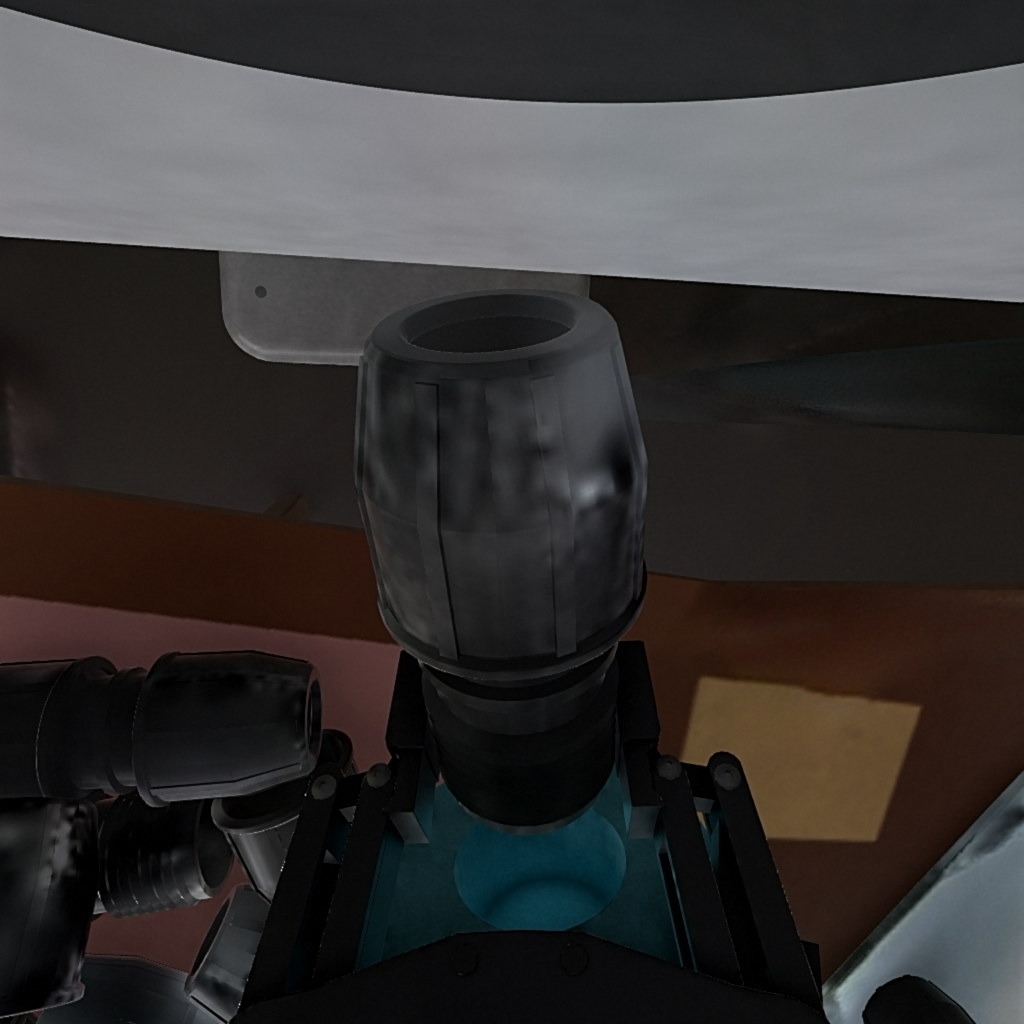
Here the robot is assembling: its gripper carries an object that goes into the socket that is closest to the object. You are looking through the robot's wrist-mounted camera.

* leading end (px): (527, 755)
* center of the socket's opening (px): (539, 857)
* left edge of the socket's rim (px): (454, 868)
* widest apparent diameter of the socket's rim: 172 px
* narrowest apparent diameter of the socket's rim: 134 px
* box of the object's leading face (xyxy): [446, 691, 608, 834]
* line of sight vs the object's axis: 35.0°
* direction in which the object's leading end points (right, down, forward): [0.07, 0.83, 0.56]
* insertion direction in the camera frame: [0.11, 0.96, 0.24]
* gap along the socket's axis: 27.8 mm
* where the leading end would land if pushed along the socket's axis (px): (539, 859)

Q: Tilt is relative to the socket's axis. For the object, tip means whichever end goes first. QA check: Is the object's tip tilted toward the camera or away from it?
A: The tip is tilted 19.8° away from the camera.

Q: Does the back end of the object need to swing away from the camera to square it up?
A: Yes

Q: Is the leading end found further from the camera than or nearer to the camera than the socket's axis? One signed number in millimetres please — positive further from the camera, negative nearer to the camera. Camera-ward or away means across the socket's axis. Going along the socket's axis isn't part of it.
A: -0.6

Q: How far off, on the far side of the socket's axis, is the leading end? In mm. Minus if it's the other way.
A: -0.6

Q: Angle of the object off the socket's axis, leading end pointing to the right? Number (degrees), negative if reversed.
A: -1.0
